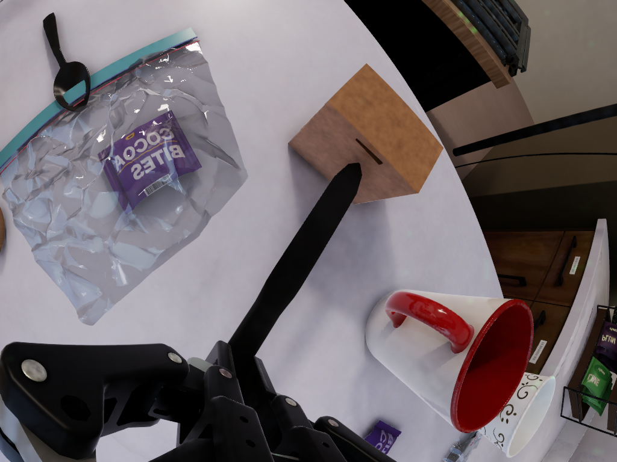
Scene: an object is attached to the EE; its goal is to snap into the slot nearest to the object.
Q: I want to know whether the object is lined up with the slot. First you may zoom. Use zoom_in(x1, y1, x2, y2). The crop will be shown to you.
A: zoom_in(280, 130, 420, 270)
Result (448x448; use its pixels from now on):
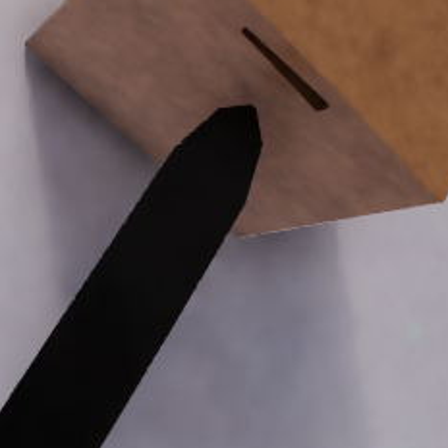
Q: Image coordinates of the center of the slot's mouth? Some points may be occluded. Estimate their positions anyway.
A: (282, 70)
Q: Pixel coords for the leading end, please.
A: (253, 106)
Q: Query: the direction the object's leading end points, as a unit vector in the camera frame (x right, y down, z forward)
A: [0.53, -0.82, 0.20]
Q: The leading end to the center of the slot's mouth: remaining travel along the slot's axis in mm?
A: 3.1 mm
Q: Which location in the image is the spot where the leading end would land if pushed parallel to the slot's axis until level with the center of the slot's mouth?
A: (262, 94)
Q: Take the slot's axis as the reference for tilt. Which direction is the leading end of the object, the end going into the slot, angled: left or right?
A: left
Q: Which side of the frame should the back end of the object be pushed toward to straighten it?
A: Left
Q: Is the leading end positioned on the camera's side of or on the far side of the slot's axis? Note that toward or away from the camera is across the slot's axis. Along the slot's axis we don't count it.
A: far side
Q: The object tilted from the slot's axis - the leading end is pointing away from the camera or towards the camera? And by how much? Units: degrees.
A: towards, 0.6 deg
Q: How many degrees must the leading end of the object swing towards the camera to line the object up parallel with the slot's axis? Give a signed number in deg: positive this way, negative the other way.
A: -0.6
